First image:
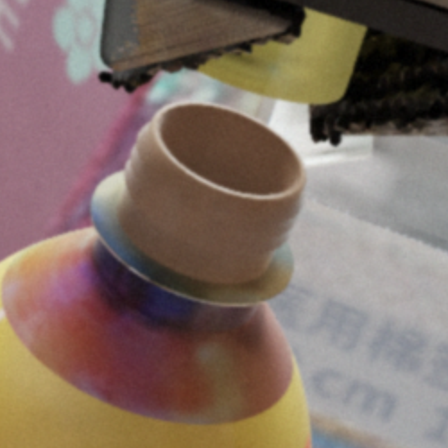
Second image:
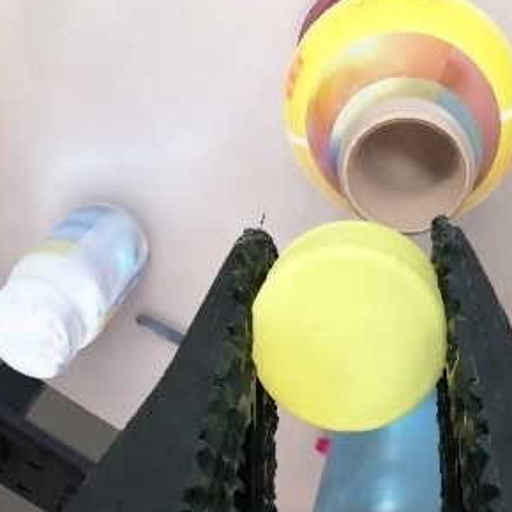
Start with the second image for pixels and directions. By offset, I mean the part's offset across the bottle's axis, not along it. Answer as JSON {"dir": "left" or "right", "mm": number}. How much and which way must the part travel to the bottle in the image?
{"dir": "right", "mm": 7}
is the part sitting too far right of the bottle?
no
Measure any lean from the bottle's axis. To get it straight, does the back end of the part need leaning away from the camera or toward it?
Away from the camera
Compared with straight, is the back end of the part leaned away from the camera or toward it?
Toward the camera
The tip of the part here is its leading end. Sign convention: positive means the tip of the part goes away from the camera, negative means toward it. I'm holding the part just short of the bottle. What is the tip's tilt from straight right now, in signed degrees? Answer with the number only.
13
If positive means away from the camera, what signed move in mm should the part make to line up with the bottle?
-16 mm
